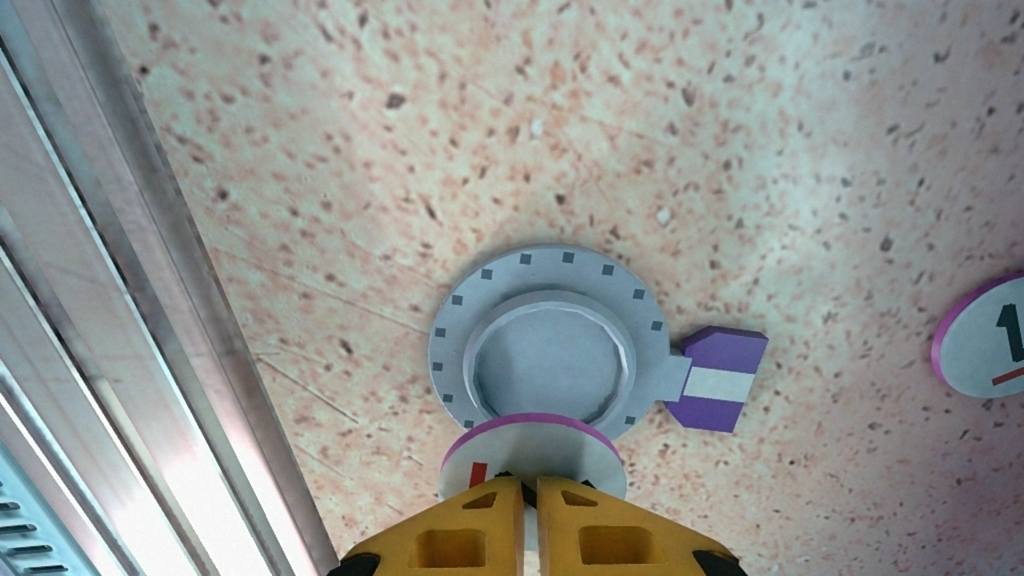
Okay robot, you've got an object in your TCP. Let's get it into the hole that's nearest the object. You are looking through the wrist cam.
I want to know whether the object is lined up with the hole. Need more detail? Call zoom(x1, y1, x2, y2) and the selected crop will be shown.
zoom(350, 146, 780, 576)
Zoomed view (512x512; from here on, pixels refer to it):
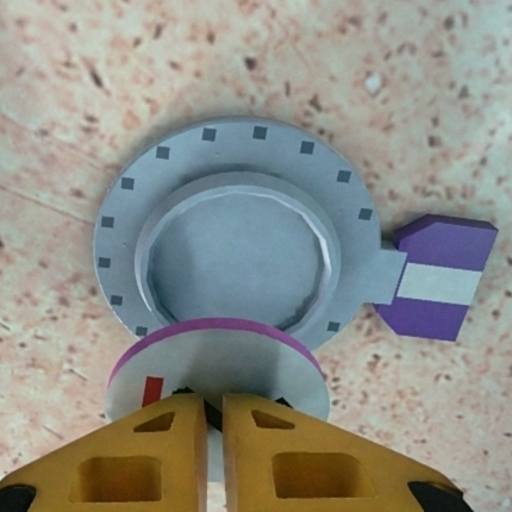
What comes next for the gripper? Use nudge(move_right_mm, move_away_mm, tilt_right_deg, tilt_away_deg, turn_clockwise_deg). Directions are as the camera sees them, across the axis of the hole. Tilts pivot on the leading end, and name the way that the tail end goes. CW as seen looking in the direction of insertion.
nudge(6.5, -6.0, 0, -6, 0)
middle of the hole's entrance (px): [238, 275]
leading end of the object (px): [216, 398]
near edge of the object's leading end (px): [207, 315]
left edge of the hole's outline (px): [148, 281]
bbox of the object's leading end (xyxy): [107, 315, 325, 466]
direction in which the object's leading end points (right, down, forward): [0.00, -0.45, 0.89]
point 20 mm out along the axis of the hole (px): [245, 330]
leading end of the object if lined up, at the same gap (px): [250, 370]
